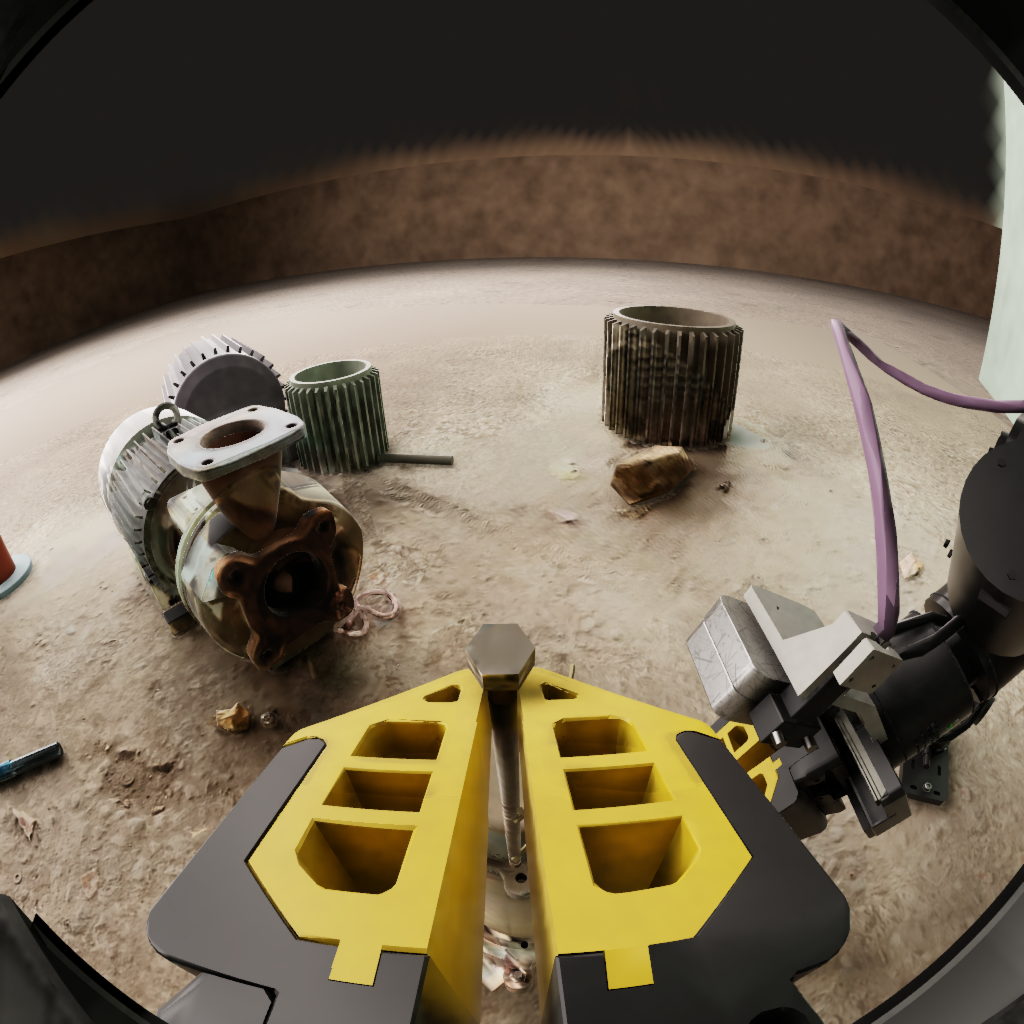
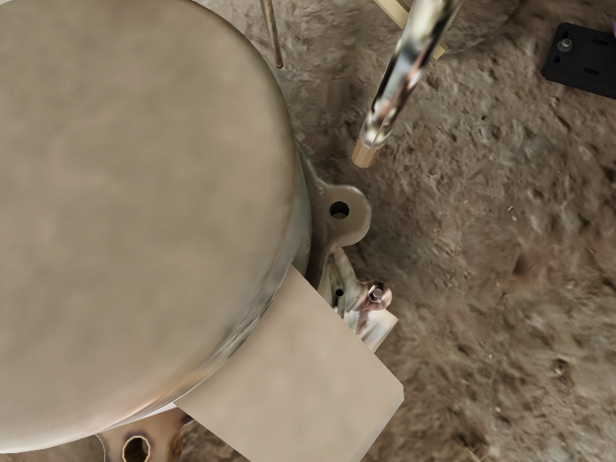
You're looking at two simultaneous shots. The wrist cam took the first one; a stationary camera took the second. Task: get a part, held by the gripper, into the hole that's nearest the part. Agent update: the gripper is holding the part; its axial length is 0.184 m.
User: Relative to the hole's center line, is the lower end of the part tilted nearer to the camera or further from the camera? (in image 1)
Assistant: further
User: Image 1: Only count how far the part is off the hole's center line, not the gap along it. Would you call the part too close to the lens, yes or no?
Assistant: Yes
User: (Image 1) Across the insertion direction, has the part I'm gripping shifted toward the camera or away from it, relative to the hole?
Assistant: It has shifted toward the camera.
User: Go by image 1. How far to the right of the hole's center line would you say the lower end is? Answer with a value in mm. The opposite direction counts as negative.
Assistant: -2.3
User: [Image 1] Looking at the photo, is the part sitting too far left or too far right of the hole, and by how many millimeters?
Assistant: Too far left, 2.3 mm
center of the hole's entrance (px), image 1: [521, 878]
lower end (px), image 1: [515, 863]
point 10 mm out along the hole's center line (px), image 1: [520, 871]
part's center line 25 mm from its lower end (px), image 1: [514, 853]
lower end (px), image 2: [362, 158]
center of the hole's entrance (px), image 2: [339, 210]
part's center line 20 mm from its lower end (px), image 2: [393, 94]
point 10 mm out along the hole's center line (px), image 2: [339, 197]
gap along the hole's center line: 34.9 mm
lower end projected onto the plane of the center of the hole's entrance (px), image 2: [355, 214]
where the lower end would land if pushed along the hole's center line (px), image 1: [517, 885]
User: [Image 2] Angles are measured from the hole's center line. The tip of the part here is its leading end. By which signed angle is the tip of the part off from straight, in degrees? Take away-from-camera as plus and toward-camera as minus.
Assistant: -3°
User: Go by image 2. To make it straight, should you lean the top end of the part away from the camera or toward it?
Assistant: toward
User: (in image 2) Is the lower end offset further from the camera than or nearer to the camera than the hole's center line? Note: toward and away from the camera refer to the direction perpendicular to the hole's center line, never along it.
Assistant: nearer
